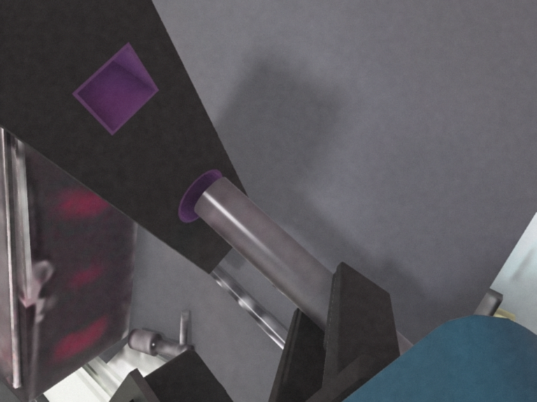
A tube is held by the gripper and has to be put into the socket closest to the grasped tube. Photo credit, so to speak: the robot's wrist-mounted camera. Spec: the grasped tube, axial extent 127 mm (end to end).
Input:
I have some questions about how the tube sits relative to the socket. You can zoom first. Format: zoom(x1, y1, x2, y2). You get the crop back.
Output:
zoom(130, 110, 350, 330)
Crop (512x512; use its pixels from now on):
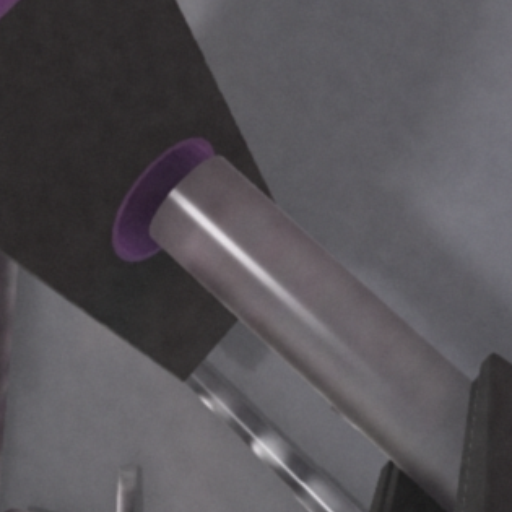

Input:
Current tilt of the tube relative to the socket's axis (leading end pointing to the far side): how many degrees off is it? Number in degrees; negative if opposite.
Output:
-11.0

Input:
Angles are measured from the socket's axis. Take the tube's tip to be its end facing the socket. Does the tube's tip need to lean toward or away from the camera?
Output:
It needs to lean away from the camera.

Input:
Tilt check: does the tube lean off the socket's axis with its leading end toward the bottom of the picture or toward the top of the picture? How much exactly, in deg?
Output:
Up, 3.7 deg

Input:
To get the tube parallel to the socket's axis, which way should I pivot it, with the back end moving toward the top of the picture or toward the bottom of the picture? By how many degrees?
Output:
Up, 3.7 deg

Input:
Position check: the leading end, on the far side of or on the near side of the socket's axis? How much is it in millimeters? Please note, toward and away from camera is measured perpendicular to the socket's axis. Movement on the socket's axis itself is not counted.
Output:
Near side, 2.6 mm

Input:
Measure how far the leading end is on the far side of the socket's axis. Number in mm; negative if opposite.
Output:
-2.6

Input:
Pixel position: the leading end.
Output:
[181, 192]

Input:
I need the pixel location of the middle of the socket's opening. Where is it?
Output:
[166, 201]

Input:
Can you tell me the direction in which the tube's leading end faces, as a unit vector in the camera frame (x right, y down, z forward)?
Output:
[-0.74, -0.65, 0.16]

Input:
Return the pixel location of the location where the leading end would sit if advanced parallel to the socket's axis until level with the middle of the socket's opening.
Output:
[171, 184]
